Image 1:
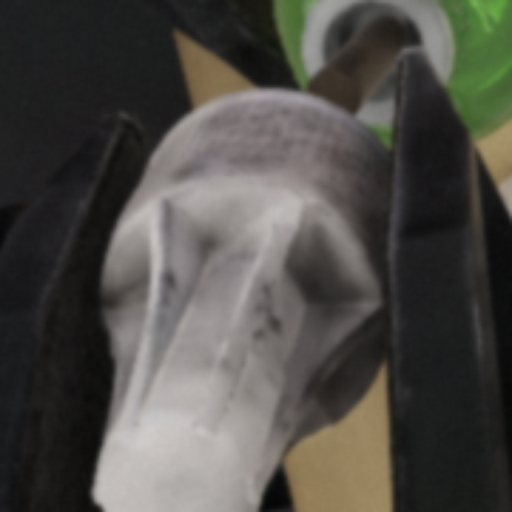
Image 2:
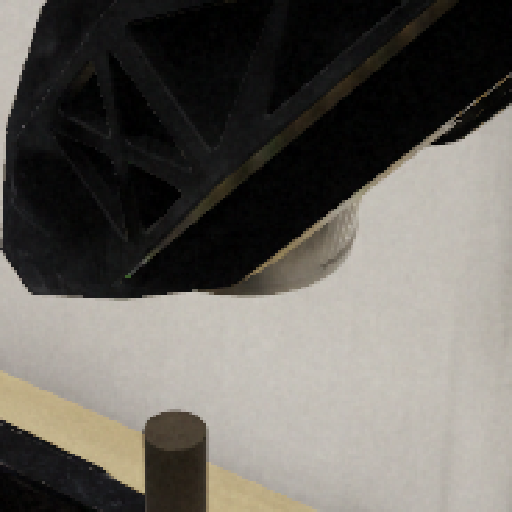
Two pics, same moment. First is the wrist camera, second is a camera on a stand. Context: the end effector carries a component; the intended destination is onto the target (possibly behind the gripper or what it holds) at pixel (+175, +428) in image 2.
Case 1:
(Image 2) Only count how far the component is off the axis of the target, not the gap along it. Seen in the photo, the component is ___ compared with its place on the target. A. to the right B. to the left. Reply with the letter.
A
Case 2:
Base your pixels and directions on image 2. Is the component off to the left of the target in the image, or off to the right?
It's off to the right.
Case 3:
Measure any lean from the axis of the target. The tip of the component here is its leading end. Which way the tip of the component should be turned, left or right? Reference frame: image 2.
It should be turned to the right.
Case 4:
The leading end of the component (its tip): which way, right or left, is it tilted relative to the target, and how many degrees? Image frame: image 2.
Left, 9°
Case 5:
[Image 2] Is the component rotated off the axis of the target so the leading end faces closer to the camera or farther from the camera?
farther
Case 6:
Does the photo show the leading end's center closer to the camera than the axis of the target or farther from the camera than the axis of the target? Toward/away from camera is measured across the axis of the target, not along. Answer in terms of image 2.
closer
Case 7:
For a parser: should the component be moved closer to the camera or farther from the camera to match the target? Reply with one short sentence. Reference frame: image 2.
It should be moved farther from the camera.
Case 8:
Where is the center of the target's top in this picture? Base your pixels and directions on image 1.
[332, 97]
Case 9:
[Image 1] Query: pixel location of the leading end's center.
[276, 220]
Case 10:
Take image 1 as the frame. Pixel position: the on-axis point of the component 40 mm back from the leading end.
[175, 491]
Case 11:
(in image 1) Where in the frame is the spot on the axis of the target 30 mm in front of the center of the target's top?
[260, 177]
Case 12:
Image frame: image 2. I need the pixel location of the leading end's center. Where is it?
[213, 209]
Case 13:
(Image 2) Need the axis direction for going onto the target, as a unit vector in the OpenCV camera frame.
[-0.01, 0.79, 0.62]
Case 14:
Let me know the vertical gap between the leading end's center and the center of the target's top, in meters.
0.029 m
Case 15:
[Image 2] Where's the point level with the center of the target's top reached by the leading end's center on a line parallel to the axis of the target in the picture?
[212, 443]
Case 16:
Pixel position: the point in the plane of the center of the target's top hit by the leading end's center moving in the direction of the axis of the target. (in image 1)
[344, 134]
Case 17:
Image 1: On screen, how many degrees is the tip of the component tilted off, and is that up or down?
7°, up
